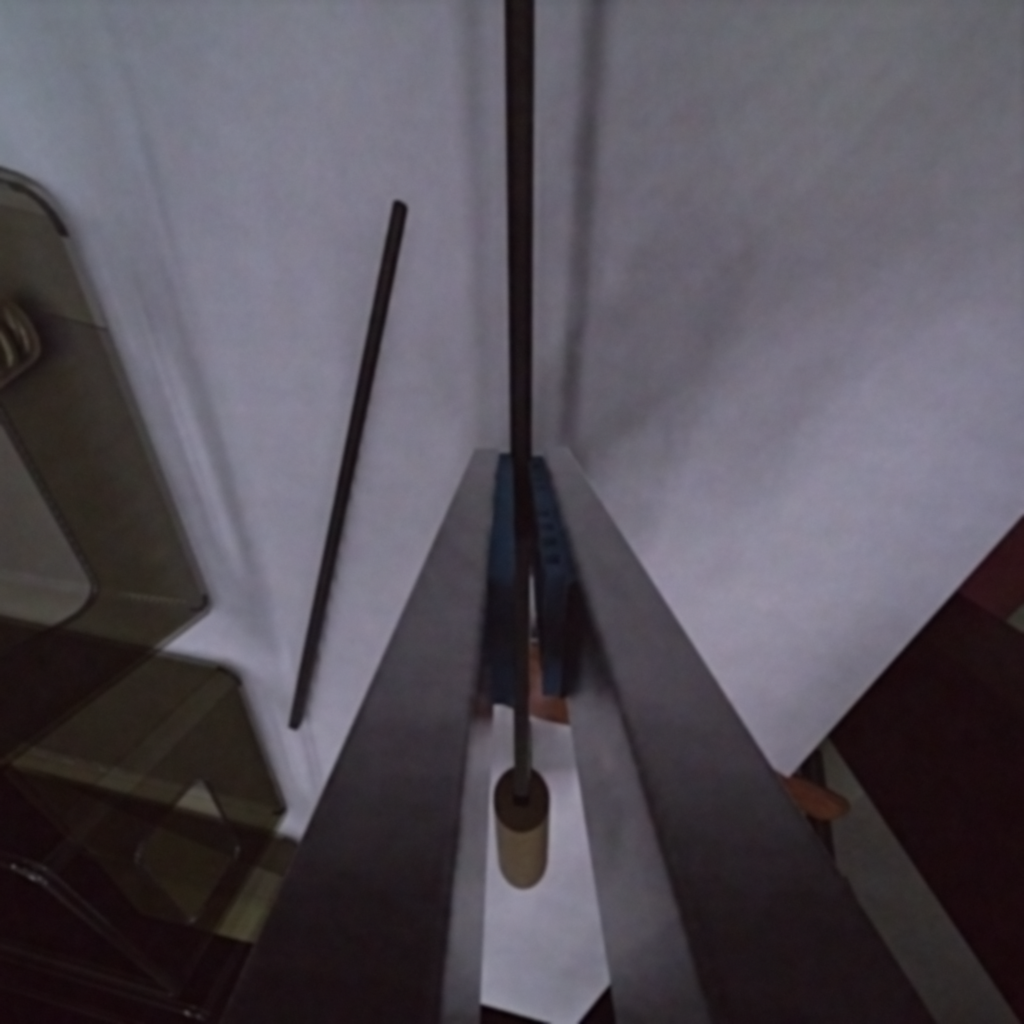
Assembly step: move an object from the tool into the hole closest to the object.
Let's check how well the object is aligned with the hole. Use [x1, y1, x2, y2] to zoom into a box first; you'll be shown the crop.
[480, 730, 580, 830]
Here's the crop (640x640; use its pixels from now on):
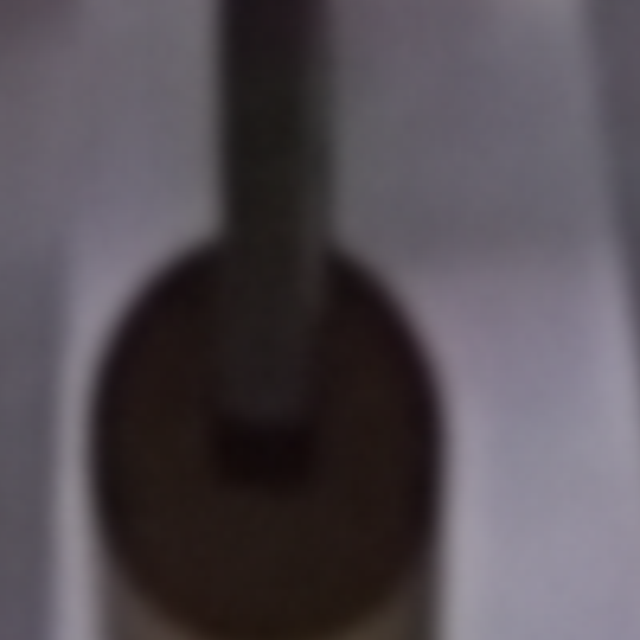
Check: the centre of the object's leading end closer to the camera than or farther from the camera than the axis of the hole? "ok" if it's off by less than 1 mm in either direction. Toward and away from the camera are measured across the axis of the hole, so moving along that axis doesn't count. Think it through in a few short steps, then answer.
Leading end at (269, 371), hole at (265, 425)
Gap along the axis ≈ 1.7 mm
Pushed straight in, it lands at (269, 386)
Its miss has a component of 39.0 px farther from the camera
Scale that way ≈ 18.96 px/mm
Offset = 39.0 / 18.96 = 2.1 mm
Answer: farther
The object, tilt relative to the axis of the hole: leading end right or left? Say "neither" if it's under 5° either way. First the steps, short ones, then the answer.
Leading end at (269, 371)
20 mm back along its center line: (268, 184)
If it were straight, that would be at (264, 178)
The difference has a component of 3.7 px right
At about 17.29 px/mm, that's 3.7 / 17.29 = 0.2 mm
Its tail end leans asin(0.2 / 20) = 1° that way, so its leading end points left
Answer: neither
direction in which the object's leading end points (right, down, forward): [0.01, 0.90, 0.44]
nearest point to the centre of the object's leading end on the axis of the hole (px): (264, 410)
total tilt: 1°
